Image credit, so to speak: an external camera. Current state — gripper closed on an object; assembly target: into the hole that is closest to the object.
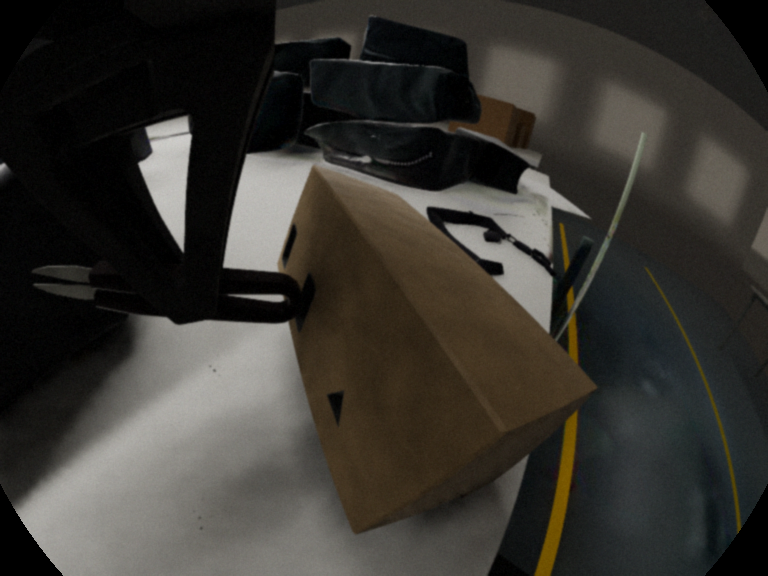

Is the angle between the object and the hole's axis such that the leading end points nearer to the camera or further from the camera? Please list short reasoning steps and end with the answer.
If it were straight, the object would be seen about 72° from end-on
It's seen about 80° from end-on
Its rear end leans 80 - 72 = 8° further from the camera, so its leading end points nearer to the camera
Answer: Nearer
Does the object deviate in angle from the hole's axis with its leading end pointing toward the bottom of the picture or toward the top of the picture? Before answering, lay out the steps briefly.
Leading end at (301, 300)
50 mm back along its center line: (155, 289)
If it were straight, that would be at (151, 276)
The difference has a component of 12.2 px toward the bottom of the picture
At about 3.27 px/mm, that's 12.2 / 3.27 = 3.7 mm
Its rear end leans asin(3.7 / 50) = 4° that way, so its leading end points toward the top of the picture
Answer: Up
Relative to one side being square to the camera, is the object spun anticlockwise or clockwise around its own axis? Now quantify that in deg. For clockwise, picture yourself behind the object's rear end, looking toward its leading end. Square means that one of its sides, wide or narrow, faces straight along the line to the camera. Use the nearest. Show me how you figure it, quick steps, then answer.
Across its leading end, its midline runs from (299, 310) to (303, 289)
Square to the camera, that would run from (301, 313) to (302, 286)
So it's rolled about 36° clockwise
Answer: Clockwise, 36°
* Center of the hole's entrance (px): (303, 302)
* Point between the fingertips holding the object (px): (198, 308)
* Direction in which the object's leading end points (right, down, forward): [0.90, 0.07, 0.43]
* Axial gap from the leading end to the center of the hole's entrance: 1.9 mm
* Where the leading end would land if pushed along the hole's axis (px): (306, 300)
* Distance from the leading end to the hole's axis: 2.9 mm
